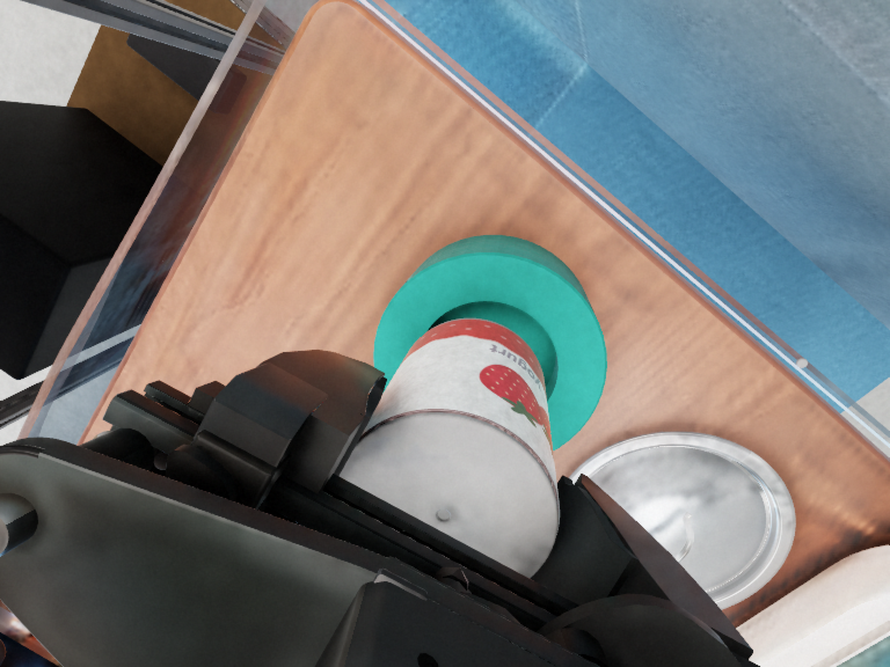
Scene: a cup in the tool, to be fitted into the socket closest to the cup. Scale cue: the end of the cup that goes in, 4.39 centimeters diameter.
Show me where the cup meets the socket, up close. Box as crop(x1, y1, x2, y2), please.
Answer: crop(330, 230, 690, 590)
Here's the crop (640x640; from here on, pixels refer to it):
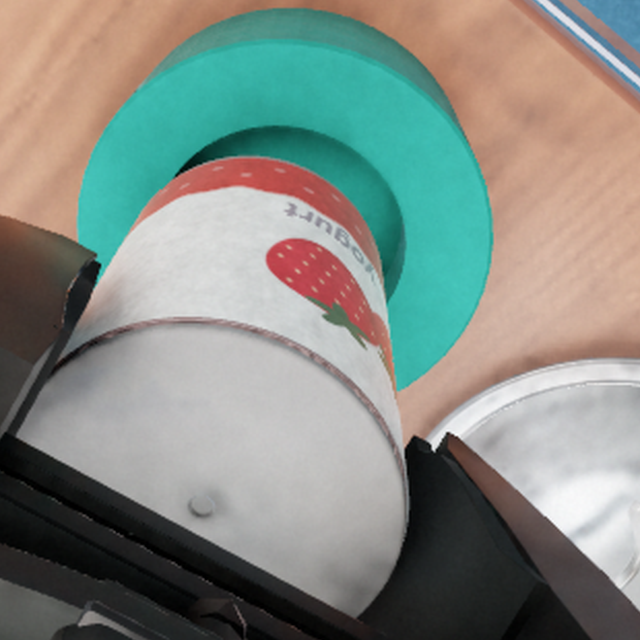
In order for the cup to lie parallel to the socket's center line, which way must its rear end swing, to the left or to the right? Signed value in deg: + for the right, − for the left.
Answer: 0
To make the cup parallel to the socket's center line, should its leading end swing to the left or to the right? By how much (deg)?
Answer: 0 degrees
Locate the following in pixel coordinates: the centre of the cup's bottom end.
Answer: (252, 274)
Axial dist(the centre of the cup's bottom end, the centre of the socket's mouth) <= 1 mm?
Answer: no
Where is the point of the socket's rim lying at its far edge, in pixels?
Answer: (258, 352)
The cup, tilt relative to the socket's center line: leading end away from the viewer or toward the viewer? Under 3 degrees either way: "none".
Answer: none
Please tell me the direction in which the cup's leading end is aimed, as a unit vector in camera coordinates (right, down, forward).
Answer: [0.14, -0.33, 0.93]
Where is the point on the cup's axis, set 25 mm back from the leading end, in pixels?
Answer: (236, 346)
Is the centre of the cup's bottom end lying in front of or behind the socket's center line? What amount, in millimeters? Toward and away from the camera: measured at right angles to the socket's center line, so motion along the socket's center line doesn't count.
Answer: 0 mm
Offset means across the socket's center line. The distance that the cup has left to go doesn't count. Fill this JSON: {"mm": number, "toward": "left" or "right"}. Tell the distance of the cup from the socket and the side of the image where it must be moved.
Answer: {"mm": 4, "toward": "right"}
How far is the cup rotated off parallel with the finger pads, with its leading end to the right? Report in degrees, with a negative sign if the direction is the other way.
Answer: 0
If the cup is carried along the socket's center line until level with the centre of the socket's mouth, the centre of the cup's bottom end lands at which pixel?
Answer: (258, 241)
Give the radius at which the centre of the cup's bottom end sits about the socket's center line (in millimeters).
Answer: 4
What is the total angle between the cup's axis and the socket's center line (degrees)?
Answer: 1
